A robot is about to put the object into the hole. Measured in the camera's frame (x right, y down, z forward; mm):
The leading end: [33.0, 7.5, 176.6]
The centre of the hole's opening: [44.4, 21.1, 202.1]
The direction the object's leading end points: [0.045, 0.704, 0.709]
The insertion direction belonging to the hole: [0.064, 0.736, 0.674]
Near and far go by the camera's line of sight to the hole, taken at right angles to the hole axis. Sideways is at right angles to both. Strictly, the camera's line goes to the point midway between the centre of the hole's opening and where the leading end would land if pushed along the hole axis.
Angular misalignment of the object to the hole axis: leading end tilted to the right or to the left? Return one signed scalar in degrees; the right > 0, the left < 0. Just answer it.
-2
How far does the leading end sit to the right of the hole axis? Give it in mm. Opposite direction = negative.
-7.2
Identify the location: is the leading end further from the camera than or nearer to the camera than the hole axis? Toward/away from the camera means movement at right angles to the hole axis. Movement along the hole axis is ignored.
nearer
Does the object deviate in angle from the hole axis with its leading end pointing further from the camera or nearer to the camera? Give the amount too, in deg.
further, 2°
